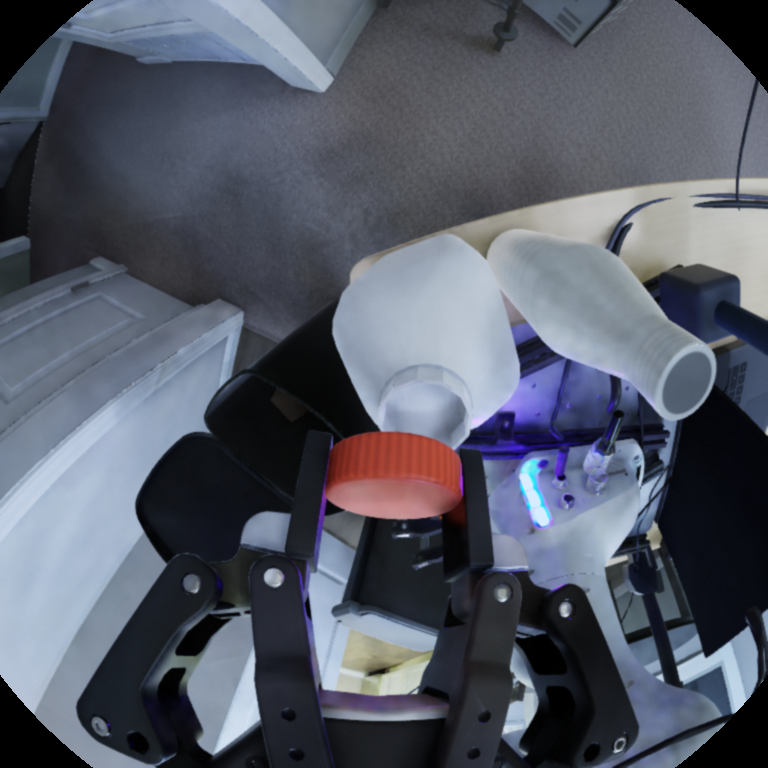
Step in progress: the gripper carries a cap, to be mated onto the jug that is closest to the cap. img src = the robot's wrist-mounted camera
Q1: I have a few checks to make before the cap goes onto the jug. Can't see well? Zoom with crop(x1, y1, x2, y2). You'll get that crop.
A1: crop(260, 350, 500, 590)
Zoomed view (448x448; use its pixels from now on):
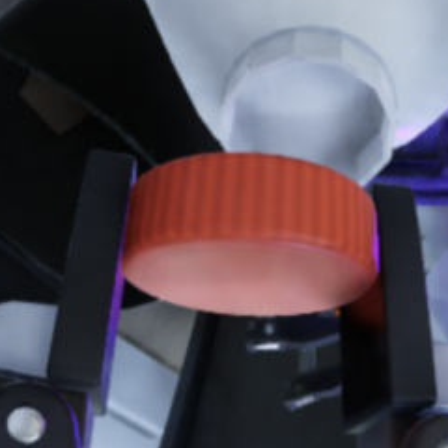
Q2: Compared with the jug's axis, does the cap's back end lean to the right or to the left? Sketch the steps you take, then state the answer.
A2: Leading end at (250, 208)
10 mm back along its center line: (247, 267)
If it were straight, that would be at (242, 252)
The difference has a component of 5.4 px to the right
At about 6.61 px/mm, that's 5.4 / 6.61 = 0.8 mm
Its back end leans asin(0.8 / 10) = 5° that way, so its leading end points to the left
So: right
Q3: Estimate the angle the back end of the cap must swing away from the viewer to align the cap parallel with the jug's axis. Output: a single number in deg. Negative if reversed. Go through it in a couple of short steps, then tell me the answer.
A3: Leading end at (250, 208)
10 mm back along its center line: (247, 267)
If it were straight, that would be at (242, 252)
The difference has a component of 17.5 px away from the viewer
At about 4.44 px/mm, that's 17.5 / 4.44 = 3.9 mm
Its back end leans asin(3.9 / 10) = 23° that way, so its leading end points toward the viewer
So: -23
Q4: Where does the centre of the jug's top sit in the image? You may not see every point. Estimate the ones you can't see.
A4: (308, 134)
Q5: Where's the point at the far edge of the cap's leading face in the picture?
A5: (245, 251)
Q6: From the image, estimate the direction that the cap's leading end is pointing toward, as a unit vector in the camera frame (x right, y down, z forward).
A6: [0.07, -0.79, 0.61]
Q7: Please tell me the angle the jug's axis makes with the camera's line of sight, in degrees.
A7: 35°
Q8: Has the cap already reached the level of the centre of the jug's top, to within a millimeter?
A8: no
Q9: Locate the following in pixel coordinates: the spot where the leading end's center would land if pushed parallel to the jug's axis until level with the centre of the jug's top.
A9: (265, 130)
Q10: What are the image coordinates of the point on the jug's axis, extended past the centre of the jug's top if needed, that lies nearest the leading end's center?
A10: (302, 214)
